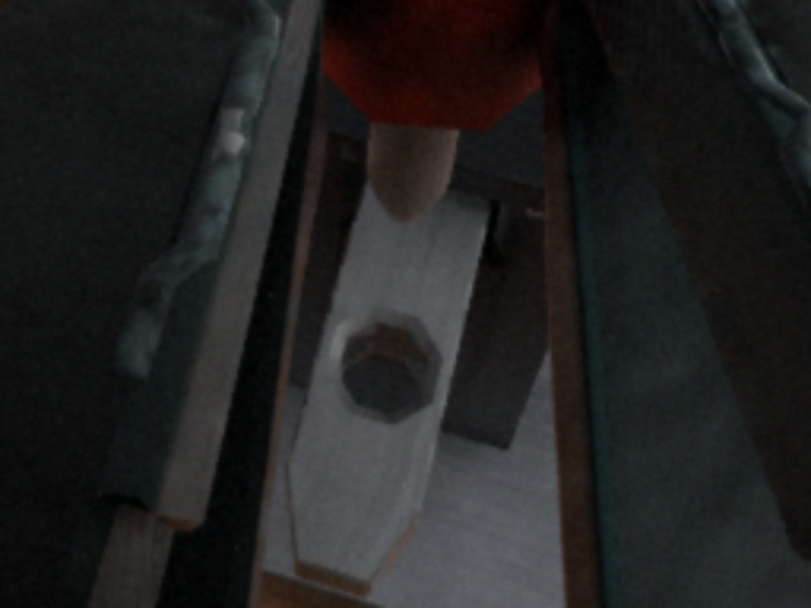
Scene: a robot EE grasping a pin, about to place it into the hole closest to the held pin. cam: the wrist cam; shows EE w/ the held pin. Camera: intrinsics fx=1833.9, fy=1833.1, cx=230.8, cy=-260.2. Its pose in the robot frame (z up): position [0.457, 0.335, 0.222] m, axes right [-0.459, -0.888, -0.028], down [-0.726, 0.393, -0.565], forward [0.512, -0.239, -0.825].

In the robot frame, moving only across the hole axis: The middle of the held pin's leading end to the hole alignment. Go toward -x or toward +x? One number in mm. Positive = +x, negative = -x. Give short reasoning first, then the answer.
Move to the right ≈ 0.2 mm, along [-0.62, -0.79, 0.00]
Move further from the camera ≈ -2.8 mm, along [0.79, -0.62, 0.00]
x: 0.2 × -0.62 + -2.8 × 0.79 = -2.3 mm
So: -2.3

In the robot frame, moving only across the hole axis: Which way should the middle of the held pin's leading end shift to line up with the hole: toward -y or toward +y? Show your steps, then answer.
Move to the right ≈ 0.2 mm, along [-0.62, -0.79, 0.00]
Move further from the camera ≈ -2.8 mm, along [0.79, -0.62, 0.00]
y: 0.2 × -0.79 + -2.8 × -0.62 = 1.6 mm
So: +y

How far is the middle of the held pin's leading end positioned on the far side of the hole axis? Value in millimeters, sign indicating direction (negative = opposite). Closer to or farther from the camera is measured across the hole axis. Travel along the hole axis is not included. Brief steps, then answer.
Leading end at (402, 207), hole at (383, 363)
Gap along the axis ≈ 28.3 mm
Pushed straight in, it lands at (385, 329)
Its miss has a component of 34.0 px further from the camera
Scale that way ≈ 12.29 px/mm
Offset = 34.0 / 12.29 = 2.8 mm
So: 2.8

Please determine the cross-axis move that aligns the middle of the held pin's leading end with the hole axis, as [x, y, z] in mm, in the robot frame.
[-2.3, 1.5, 0.0]

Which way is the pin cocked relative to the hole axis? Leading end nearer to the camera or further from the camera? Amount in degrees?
nearer, 3°

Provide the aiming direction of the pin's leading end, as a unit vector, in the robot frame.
[-0.05, 0.04, -1.00]

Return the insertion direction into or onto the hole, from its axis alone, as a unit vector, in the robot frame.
[0.00, 0.00, -1.00]
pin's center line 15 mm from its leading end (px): (417, 109)
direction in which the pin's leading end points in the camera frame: [0.01, 0.61, 0.79]
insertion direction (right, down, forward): [0.03, 0.56, 0.82]
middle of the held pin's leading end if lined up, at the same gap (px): (400, 246)
